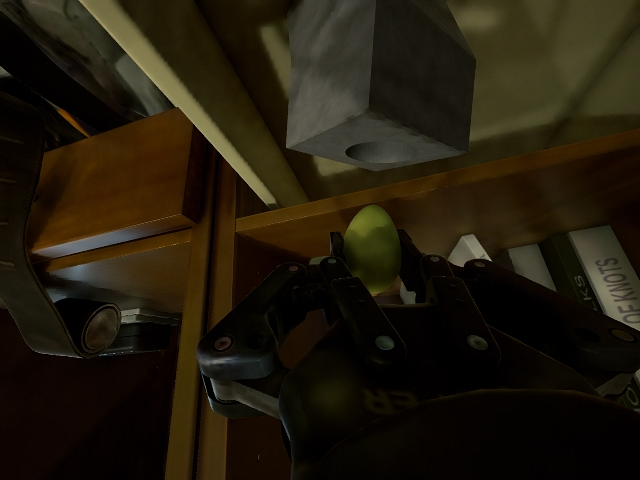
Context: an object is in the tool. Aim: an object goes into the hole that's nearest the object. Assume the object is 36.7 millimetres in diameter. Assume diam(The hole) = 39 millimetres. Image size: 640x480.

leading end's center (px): (373, 204)
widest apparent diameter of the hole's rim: 74 px
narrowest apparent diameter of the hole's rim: 22 px
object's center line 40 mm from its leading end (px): (369, 270)
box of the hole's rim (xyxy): [345, 141, 419, 163]
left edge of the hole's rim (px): (345, 153)
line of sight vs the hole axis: 73°
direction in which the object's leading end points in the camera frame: [0.06, -1.00, -0.04]
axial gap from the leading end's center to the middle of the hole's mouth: 26.4 mm
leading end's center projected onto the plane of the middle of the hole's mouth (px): (376, 160)
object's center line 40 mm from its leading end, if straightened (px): (368, 270)
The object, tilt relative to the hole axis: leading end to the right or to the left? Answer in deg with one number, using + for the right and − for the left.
-1
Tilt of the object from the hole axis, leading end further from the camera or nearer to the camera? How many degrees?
0°
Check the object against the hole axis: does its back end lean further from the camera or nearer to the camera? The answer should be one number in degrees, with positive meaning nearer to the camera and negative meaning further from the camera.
0
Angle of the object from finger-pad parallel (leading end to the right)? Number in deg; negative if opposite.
4
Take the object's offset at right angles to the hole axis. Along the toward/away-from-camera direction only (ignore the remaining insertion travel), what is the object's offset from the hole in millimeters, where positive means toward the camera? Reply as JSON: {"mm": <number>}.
{"mm": -14.4}
